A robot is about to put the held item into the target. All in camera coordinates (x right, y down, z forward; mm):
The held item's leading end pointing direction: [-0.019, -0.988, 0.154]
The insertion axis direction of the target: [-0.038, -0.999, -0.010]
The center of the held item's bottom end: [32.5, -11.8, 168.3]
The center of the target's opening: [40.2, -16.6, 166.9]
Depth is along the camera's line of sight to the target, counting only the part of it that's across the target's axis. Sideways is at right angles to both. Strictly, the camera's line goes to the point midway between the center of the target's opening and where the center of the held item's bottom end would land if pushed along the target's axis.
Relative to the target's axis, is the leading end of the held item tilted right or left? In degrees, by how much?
Left, 1°
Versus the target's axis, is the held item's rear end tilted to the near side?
Yes
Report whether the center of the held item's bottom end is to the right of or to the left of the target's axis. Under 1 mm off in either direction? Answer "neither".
Left
